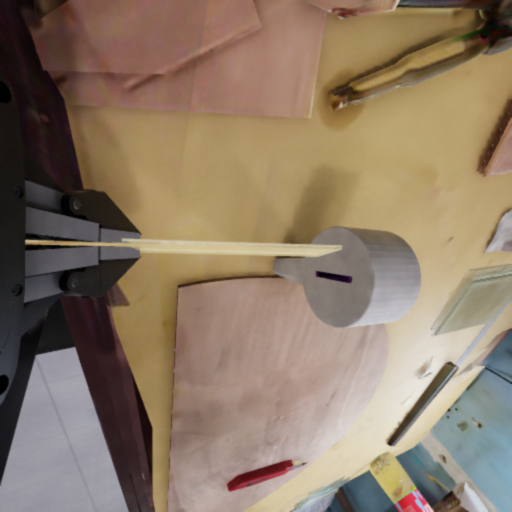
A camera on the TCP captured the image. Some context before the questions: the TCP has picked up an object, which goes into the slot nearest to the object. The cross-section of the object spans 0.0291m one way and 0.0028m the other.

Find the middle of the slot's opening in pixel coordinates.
(332, 276)

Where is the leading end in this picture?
(330, 251)

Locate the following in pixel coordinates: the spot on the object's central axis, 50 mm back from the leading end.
(259, 249)

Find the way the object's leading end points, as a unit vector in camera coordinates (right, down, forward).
[0.96, 0.02, 0.28]

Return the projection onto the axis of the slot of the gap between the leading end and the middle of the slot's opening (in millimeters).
4 mm

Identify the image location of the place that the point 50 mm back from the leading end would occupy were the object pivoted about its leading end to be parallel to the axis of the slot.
(265, 248)

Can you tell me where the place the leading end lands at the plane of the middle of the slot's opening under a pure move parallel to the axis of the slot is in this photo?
(335, 251)

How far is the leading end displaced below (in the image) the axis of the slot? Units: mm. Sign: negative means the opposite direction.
-17

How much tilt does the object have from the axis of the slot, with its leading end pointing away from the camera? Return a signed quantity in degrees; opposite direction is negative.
-10.9

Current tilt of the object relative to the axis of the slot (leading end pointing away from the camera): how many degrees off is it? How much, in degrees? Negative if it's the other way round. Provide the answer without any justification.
-10.9

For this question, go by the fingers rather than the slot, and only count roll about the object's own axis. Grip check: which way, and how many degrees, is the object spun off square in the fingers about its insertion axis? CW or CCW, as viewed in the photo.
CCW 11.2°

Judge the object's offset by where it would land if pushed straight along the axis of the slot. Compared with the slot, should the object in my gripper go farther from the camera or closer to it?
It should go farther from the camera.

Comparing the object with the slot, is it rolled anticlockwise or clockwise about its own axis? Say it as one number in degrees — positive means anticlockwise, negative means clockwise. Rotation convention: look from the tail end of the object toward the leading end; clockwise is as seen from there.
12.7

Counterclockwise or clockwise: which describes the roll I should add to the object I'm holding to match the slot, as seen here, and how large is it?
Clockwise, 12.7°.
